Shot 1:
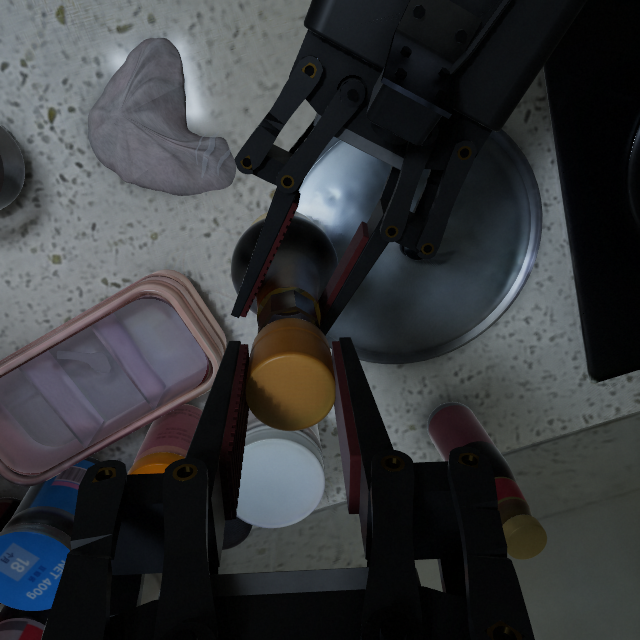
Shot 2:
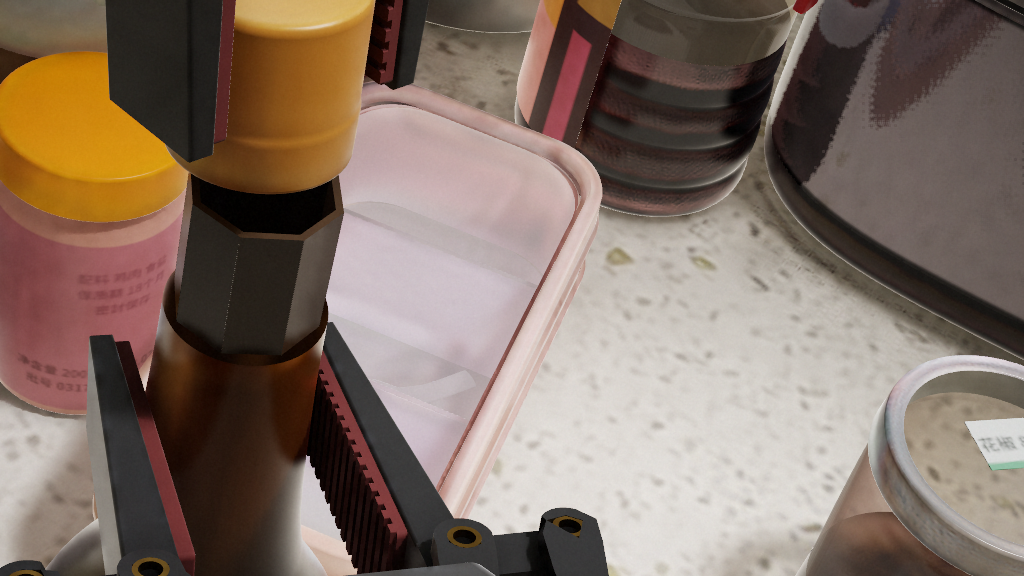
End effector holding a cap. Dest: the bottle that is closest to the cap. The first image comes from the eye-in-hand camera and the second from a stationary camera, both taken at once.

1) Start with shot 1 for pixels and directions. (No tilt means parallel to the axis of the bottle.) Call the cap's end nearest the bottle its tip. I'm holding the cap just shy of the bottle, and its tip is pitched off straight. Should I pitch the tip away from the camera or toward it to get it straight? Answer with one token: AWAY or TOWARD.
AWAY

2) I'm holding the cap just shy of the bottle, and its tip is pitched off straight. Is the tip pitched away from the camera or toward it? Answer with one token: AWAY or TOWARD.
TOWARD

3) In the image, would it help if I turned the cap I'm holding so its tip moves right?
No

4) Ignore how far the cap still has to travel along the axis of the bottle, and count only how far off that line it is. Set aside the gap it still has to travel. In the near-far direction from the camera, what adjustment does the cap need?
Move it nearer the camera.

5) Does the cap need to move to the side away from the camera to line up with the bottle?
No

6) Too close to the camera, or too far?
Too far.
